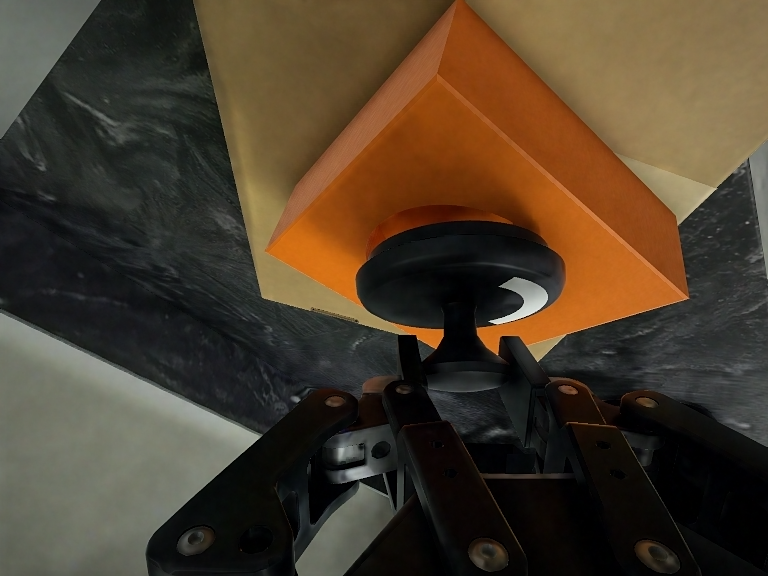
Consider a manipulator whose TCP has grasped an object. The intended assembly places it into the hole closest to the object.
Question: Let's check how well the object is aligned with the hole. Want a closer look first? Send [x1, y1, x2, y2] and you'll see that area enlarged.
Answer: [300, 70, 730, 500]
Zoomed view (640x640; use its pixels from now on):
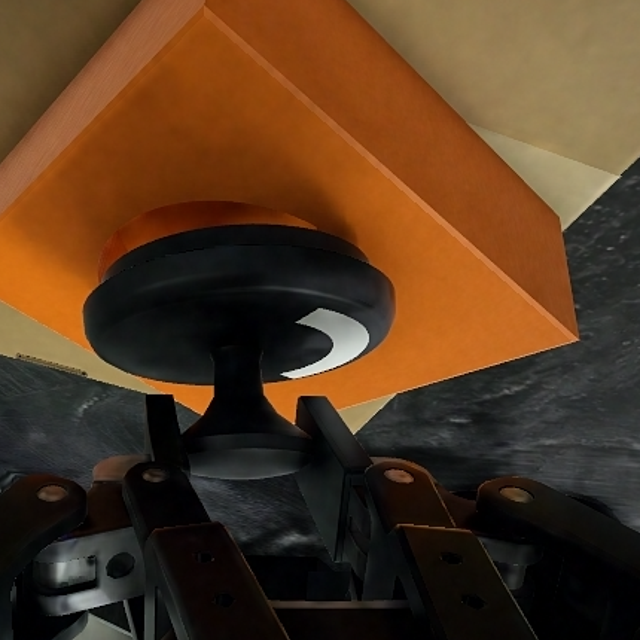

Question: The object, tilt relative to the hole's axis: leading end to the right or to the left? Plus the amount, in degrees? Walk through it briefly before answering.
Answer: Leading end at (232, 288)
30 mm back along its center line: (239, 403)
If it were straight, that would be at (214, 391)
The difference has a component of 27.4 px to the right
At about 4.31 px/mm, that's 27.4 / 4.31 = 6.4 mm
Its tail end leans asin(6.4 / 30) = 12° that way, so its leading end points to the left
=> Left, 12°

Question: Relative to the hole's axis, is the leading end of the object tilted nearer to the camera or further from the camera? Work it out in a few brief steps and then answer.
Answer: If it were straight, the object would be seen about 53° from end-on
It's seen about 66° from end-on
Its tail end leans 66 - 53 = 13° further from the camera, so its leading end points nearer to the camera
=> Nearer

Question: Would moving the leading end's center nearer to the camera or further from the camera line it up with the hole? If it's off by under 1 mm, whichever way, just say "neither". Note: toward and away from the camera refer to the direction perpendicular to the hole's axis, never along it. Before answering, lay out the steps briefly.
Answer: Leading end at (232, 288), hole at (227, 297)
Gap along the axis ≈ 10.6 mm
Pushed straight in, it lands at (238, 257)
Its miss has a component of 40.9 px nearer to the camera
Scale that way ≈ 2.26 px/mm
Offset = 40.9 / 2.26 = 18.1 mm
=> Further
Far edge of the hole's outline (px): (215, 364)
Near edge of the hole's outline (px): (244, 202)
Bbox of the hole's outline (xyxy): [98, 201, 369, 368]
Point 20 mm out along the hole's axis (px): (217, 355)
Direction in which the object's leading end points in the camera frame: [0.00, -0.93, 0.36]
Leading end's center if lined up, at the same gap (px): (222, 327)
